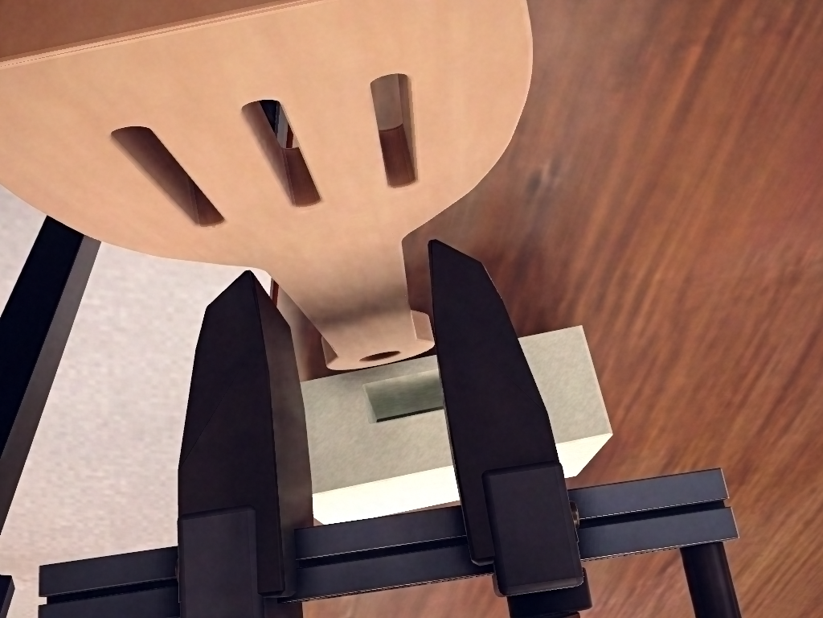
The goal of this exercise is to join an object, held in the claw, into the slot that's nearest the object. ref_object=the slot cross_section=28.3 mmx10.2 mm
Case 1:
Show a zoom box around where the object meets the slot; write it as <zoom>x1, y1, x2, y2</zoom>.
<zoom>190, 80, 550, 440</zoom>
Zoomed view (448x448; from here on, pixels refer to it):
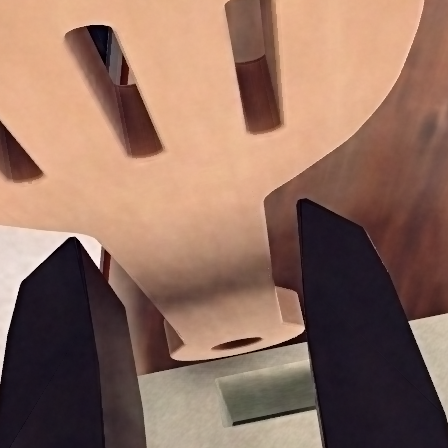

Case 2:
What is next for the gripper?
Swing the object's tail end 9 deg to the far side, pivoting on its leading end. Shift the object 7.3 mm right and 11.0 mm to the near side. Then push it straight in.

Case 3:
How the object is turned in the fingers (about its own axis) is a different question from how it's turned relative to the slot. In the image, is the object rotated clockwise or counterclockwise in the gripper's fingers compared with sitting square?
counterclockwise

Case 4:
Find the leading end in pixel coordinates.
[239, 336]

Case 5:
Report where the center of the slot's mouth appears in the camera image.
[288, 388]

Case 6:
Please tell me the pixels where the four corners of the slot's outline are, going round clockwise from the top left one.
[213, 378], [353, 350], [364, 399], [222, 428]

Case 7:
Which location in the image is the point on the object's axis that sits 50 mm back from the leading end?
[215, 284]

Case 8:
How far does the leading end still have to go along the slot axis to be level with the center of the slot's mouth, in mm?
Unclear when looking along the axis: roughly 0 to 9 mm. A look from the side would settle it.

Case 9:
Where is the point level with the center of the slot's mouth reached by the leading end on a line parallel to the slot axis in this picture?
[241, 344]

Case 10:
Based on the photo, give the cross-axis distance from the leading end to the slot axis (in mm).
13.2 mm
